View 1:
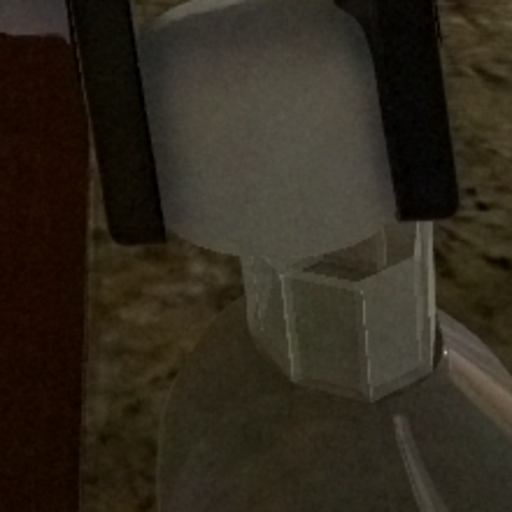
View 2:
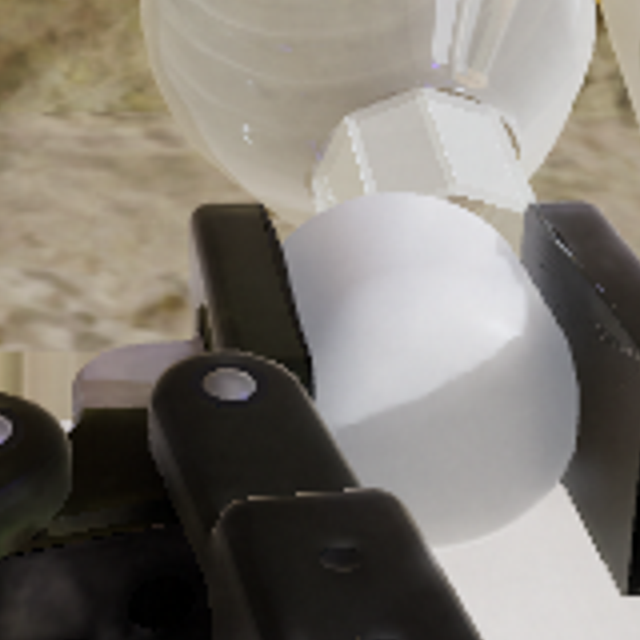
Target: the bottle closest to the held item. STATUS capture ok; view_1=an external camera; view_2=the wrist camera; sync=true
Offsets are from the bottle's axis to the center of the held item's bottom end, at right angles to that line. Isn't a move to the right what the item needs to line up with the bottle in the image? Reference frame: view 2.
Yes
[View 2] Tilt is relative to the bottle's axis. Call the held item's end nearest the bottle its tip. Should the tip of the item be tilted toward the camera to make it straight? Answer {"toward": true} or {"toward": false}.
{"toward": true}
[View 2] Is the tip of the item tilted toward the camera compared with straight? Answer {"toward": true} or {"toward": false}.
{"toward": false}
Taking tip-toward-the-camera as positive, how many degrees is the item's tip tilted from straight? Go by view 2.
-15 degrees
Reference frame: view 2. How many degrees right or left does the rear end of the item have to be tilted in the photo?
4° left.
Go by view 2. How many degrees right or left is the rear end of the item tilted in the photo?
4° right.
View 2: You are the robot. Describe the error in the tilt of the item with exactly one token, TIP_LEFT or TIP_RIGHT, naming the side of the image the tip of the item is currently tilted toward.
TIP_LEFT
